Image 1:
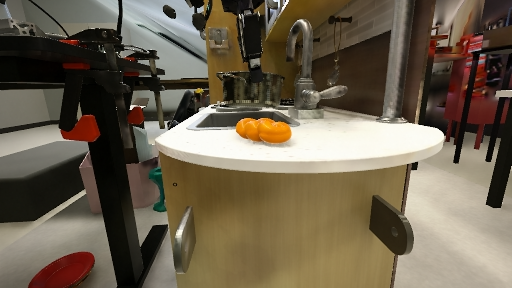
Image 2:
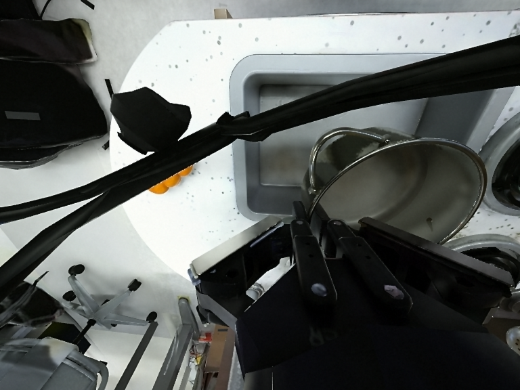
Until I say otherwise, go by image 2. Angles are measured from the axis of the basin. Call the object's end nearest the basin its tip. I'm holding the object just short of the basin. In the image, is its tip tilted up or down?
Up
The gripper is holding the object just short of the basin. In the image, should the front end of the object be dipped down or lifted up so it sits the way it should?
down
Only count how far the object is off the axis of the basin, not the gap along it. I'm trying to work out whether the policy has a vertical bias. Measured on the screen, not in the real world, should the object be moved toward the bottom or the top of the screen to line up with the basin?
Top
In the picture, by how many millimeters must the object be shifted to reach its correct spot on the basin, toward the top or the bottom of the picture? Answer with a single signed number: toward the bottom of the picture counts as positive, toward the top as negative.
-18 mm
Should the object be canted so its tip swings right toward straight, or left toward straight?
Right
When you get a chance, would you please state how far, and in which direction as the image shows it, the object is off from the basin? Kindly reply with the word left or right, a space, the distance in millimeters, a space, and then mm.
right 7 mm
